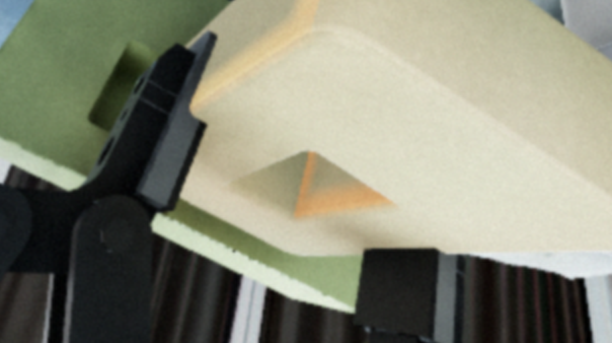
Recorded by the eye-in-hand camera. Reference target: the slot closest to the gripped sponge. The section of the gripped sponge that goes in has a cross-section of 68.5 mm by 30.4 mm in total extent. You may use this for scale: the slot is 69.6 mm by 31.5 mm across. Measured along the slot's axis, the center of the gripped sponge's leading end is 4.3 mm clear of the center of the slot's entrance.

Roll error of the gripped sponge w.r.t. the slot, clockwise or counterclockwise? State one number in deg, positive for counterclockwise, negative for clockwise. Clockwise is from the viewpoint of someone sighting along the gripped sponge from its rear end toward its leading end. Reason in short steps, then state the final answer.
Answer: Across its leading end, its midline runs from [205, 212] to [235, 124]
Matched to the slot, that would run from [205, 212] to [235, 124]
So it's rolled about 0°
Answer: 0
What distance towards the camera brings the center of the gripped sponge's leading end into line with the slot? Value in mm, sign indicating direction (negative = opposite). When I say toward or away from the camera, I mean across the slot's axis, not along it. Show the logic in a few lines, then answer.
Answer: Leading end at [221, 166], slot at [200, 125]
Gap along the axis ≈ 4.3 mm
Pushed straight in, it lands at [215, 167]
Its miss has a component of 1.8 px farther from the camera
Scale that way ≈ 2.74 px/mm
Offset = 1.8 / 2.74 = 0.7 mm
Answer: 0.7
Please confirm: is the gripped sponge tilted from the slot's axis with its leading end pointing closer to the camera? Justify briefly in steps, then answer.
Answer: Leading end at [221, 166]
50 mm back along its center line: [317, 136]
If it were straight, that would be at [308, 144]
The difference has a component of 11.6 px farther from the camera
At about 3.42 px/mm, that's 11.6 / 3.42 = 3.4 mm
Its rear end leans asin(3.4 / 50) = 4° that way, so its leading end points closer to the camera
Answer: yes
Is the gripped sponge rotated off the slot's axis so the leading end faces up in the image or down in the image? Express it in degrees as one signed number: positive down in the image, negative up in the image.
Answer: 1
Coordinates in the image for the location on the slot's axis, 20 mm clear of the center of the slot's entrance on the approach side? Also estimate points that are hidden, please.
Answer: [225, 114]
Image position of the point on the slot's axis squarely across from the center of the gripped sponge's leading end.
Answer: [205, 123]
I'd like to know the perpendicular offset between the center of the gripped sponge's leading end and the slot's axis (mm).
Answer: 14.4 mm
